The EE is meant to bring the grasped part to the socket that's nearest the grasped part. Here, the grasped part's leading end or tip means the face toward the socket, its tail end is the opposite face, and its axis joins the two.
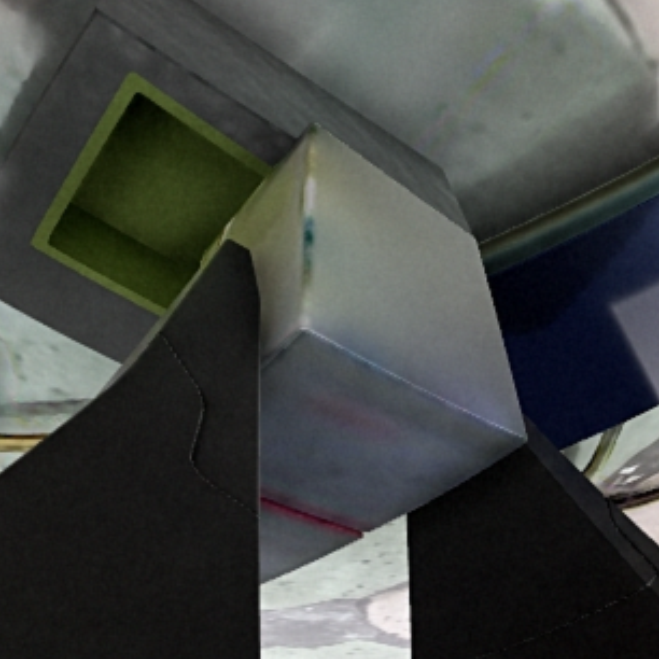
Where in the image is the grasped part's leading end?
(340, 246)
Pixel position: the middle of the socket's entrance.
(184, 231)
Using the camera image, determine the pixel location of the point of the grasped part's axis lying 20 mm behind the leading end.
(340, 331)
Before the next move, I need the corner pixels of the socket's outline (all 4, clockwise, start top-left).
(136, 91), (342, 217), (222, 336), (36, 237)
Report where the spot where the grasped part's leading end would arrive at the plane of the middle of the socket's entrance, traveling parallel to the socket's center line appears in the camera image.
(335, 220)
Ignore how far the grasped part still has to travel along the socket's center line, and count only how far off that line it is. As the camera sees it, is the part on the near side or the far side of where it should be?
the near side
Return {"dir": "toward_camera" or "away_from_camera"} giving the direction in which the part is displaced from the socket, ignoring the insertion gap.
{"dir": "toward_camera"}
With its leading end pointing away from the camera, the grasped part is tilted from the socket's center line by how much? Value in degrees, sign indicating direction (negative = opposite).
-1.4
